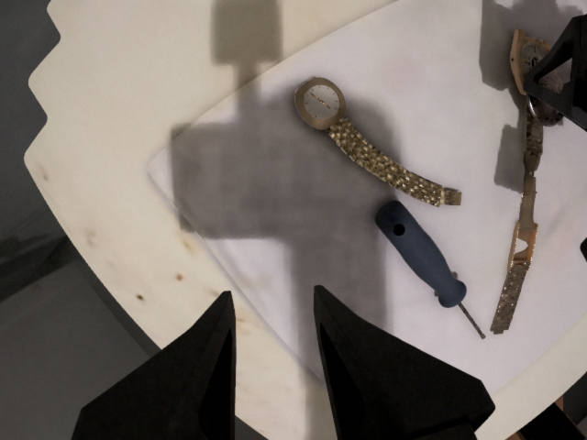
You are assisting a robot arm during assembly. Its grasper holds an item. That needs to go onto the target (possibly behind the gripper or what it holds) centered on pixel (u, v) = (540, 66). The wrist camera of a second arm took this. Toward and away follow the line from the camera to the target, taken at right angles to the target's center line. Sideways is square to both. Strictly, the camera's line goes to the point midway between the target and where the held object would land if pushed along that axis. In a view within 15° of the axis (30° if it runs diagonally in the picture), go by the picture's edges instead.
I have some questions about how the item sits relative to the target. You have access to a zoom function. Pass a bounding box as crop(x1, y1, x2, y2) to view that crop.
crop(367, 0, 587, 220)
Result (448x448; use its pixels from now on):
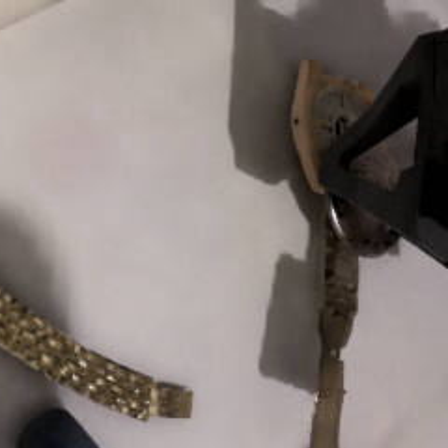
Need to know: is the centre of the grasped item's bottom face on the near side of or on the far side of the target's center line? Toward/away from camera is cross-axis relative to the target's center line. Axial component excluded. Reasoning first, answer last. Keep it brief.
Leading end at (367, 193), target at (352, 135)
Gap along the axis ≈ 9.9 mm
Pushed straight on, it lands at (351, 196)
Its miss has a component of 19.4 px to the near side
Scale that way ≈ 1.42 px/mm
Offset = 19.4 / 1.42 = 13.7 mm
Answer: near side
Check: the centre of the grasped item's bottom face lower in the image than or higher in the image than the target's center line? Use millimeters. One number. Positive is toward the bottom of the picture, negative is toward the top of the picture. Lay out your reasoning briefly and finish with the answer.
Leading end at (367, 193), target at (352, 135)
Gap along the axis ≈ 9.9 mm
Pushed straight on, it lands at (351, 196)
Its miss has a component of 59.2 px toward the bottom of the picture
Scale that way ≈ 2.42 px/mm
Offset = 59.2 / 2.42 = 24.5 mm
Answer: +24.5
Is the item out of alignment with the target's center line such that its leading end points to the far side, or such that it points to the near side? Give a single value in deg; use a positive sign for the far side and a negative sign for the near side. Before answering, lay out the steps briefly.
If it were straight, the item would be seen about 49° from end-on
It's seen about 46° from end-on
Its tail end leans 49 - 46 = 3° to the near side, so its leading end points to the far side
Answer: +3
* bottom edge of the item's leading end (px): (377, 256)
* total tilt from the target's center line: 8°
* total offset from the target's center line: 28.1 mm
